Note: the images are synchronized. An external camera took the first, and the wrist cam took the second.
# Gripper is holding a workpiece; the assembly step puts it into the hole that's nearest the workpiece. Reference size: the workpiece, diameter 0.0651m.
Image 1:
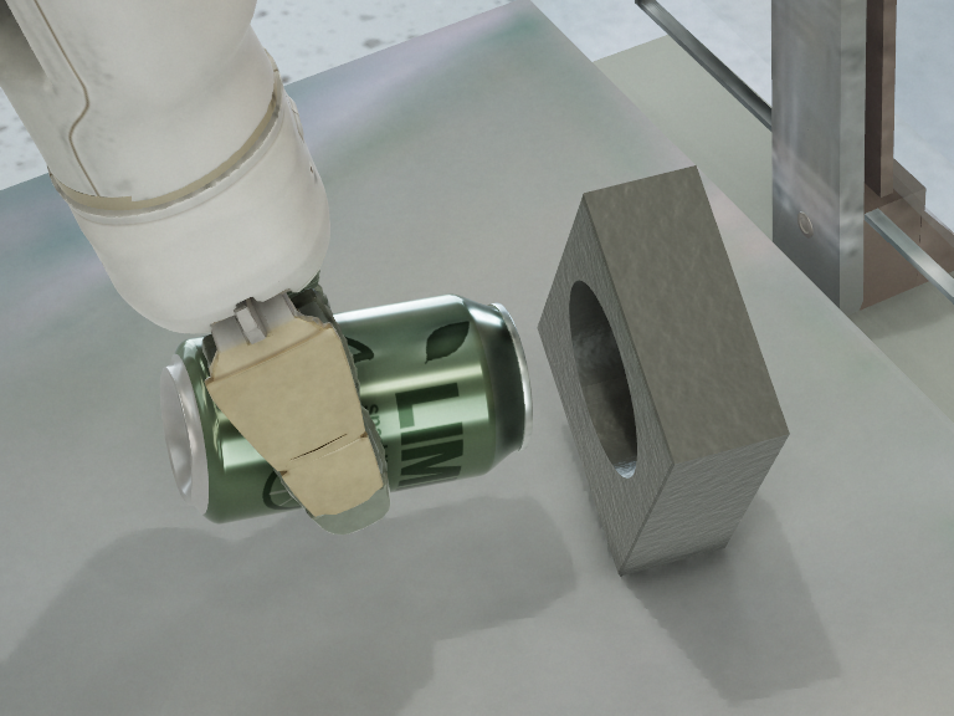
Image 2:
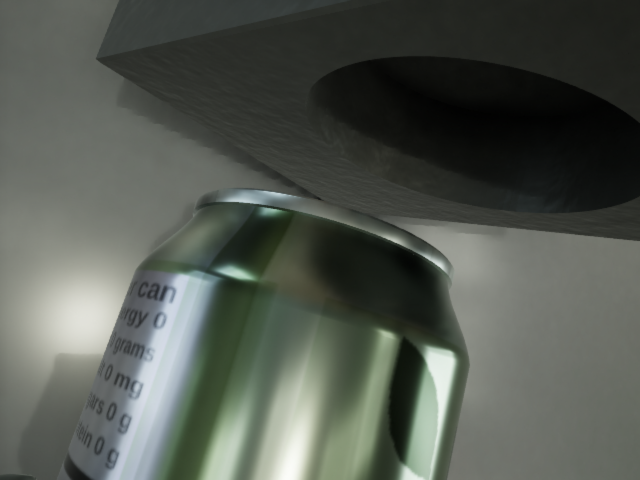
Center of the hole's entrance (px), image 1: (602, 379)
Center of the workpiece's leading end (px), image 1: (510, 376)
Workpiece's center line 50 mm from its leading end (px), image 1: (373, 401)
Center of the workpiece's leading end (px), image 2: (323, 243)
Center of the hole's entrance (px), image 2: (465, 153)
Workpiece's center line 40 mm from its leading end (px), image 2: (266, 443)
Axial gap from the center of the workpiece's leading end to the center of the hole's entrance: 27.1 mm
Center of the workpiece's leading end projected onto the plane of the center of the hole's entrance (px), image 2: (360, 122)
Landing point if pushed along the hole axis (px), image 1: (582, 358)

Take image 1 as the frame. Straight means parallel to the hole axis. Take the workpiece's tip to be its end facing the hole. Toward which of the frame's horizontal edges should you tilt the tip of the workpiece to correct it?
Toward the top edge

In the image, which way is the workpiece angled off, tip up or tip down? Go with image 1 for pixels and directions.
Tip down

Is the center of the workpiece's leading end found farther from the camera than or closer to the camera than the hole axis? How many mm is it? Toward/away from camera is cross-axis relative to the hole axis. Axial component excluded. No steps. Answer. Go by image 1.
Farther, 21.5 mm

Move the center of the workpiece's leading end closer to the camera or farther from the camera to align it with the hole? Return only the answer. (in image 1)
Closer

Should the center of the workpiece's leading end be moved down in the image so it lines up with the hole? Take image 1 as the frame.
Yes

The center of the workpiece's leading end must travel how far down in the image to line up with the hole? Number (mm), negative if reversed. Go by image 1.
8.9

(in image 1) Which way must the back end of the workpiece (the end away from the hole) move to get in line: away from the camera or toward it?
Away from the camera

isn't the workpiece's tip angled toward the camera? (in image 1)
no

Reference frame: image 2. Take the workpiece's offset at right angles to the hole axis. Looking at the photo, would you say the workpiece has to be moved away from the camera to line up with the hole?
Yes

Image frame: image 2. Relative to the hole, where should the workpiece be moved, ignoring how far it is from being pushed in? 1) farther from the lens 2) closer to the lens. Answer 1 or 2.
1

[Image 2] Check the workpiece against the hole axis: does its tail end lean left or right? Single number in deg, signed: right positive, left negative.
1.4

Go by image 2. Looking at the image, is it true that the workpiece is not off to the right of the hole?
Yes

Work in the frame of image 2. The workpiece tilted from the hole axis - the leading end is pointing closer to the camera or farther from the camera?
Farther
